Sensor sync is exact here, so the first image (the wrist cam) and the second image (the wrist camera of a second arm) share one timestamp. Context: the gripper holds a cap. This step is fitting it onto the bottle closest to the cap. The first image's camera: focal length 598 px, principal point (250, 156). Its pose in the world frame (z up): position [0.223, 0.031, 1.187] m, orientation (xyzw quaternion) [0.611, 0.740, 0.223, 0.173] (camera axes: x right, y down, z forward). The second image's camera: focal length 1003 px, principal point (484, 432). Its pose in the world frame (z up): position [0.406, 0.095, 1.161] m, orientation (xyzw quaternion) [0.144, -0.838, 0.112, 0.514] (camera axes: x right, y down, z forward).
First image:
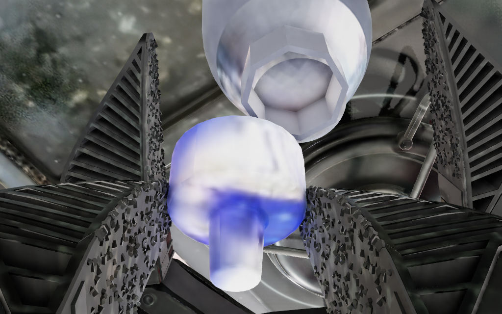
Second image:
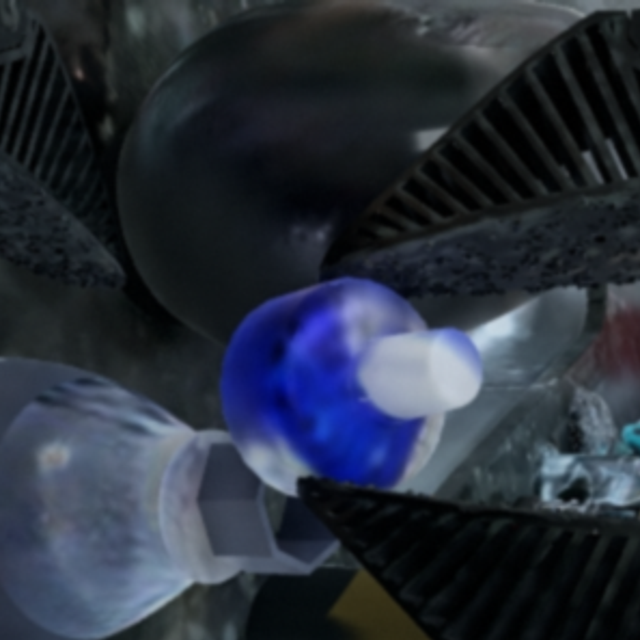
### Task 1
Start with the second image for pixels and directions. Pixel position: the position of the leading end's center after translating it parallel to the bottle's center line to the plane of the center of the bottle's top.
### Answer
(263, 400)
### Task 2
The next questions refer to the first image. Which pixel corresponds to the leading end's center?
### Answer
(238, 160)
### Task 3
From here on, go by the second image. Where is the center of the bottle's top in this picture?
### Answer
(306, 496)
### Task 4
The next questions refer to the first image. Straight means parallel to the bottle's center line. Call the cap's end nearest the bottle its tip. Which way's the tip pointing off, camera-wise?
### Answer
Toward the camera.
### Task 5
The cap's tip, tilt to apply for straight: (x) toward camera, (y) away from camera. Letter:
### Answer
y
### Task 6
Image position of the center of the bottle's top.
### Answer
(294, 95)
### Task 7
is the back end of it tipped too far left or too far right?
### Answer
left
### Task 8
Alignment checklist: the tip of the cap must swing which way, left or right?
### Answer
left
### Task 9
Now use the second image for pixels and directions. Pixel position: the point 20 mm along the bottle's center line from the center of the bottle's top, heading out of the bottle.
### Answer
(415, 494)
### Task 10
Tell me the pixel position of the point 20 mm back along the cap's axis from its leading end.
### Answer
(399, 378)
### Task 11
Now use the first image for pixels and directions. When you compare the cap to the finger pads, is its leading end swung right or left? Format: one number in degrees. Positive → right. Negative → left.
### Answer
0
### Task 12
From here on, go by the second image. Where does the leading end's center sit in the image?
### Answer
(306, 397)
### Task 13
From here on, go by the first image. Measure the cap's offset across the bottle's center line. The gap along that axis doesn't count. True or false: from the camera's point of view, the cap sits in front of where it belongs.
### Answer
False
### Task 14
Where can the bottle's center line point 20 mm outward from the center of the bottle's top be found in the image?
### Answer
(302, 140)
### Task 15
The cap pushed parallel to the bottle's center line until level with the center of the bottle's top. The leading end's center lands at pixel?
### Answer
(238, 142)
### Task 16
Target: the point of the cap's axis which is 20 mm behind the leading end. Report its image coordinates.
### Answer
(236, 233)
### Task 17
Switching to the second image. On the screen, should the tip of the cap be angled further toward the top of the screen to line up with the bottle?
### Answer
Yes
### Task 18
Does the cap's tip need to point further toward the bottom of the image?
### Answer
No
